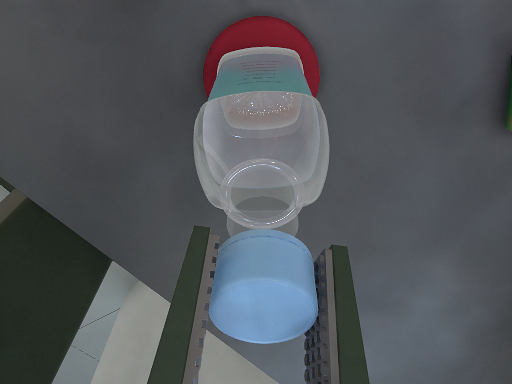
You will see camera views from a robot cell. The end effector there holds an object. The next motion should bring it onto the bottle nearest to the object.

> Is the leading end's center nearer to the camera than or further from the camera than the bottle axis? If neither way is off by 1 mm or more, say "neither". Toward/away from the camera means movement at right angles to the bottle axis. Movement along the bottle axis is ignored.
Further
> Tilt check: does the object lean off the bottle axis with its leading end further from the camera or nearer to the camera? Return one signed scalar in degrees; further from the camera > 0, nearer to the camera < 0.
-2
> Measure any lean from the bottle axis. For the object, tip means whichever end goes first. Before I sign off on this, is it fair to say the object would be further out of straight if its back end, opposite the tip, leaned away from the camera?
Yes
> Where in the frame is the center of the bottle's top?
(262, 197)
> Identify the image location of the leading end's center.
(263, 264)
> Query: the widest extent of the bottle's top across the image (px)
86
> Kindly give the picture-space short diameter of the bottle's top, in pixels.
70
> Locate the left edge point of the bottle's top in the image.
(218, 197)
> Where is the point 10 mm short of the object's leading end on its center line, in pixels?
(263, 289)
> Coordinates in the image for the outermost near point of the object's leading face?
(263, 228)
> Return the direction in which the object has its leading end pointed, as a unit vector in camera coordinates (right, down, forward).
[0.03, -0.60, 0.80]
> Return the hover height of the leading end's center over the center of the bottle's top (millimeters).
30.3
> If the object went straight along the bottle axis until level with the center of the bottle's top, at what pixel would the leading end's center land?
(262, 207)
